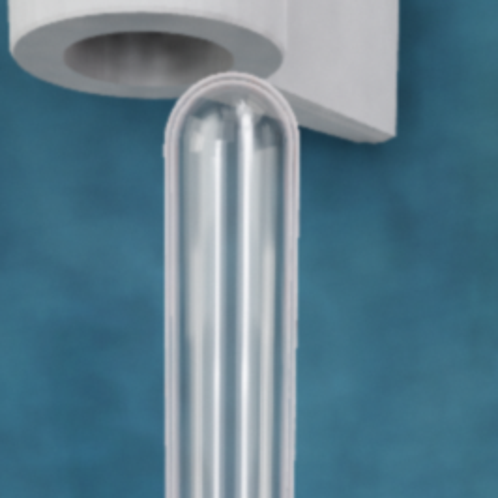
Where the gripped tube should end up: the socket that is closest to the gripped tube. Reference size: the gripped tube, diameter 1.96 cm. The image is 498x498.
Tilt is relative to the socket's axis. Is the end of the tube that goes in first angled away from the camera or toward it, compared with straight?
toward
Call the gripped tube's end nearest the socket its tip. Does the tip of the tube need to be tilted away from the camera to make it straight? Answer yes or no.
yes
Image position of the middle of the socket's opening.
[149, 61]
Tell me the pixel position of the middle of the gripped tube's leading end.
[232, 74]
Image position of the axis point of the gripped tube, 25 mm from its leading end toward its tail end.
[231, 253]
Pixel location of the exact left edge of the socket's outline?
[62, 60]
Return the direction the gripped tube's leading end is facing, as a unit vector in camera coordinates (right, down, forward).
[0.00, -0.99, -0.16]
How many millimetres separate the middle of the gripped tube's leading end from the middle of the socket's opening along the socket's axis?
1.4 mm
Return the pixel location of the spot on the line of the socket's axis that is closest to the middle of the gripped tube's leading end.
[149, 71]
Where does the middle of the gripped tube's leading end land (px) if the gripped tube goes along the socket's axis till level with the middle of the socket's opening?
[232, 64]
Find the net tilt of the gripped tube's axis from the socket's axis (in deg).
2
